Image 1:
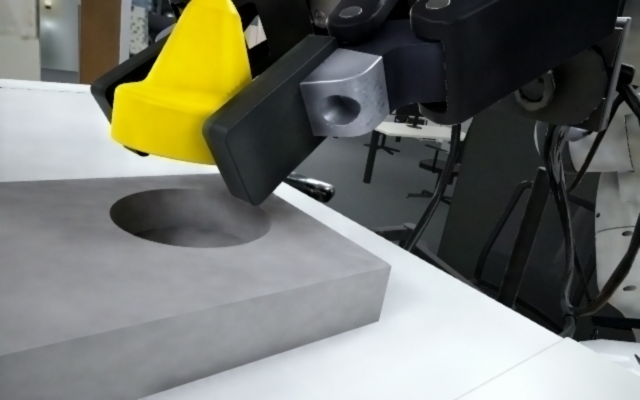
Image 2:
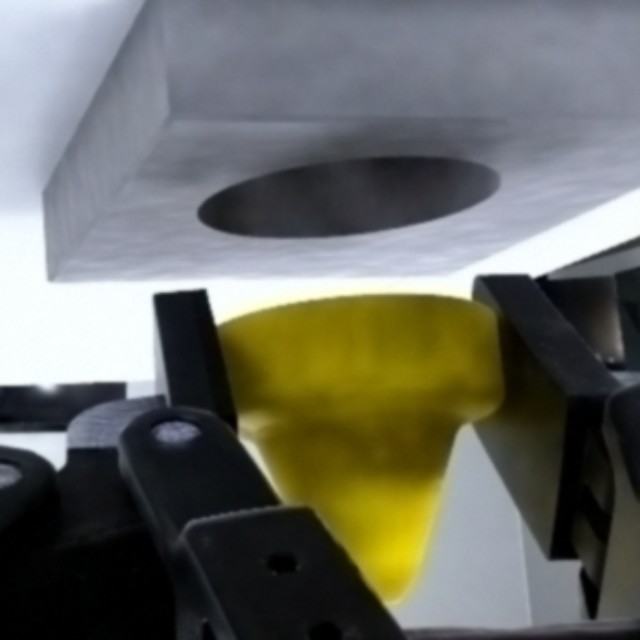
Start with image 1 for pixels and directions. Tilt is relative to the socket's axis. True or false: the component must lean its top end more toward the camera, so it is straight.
True

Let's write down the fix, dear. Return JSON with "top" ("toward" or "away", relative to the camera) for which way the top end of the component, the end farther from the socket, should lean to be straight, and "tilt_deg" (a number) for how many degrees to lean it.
{"top": "toward", "tilt_deg": 4}

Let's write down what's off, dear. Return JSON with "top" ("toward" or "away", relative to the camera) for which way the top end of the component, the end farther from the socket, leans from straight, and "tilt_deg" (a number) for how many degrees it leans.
{"top": "away", "tilt_deg": 4}

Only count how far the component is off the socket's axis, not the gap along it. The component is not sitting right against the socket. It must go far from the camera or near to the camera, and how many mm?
Near to the camera, by 0.9 mm.

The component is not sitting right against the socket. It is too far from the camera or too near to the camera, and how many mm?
Too far from the camera, by 0.9 mm.

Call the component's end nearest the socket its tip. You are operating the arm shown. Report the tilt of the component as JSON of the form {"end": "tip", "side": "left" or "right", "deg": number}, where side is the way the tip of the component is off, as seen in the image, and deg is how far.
{"end": "tip", "side": "left", "deg": 3}

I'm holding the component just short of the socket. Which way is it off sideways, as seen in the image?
Left.

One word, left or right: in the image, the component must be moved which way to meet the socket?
right

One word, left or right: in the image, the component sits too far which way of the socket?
left
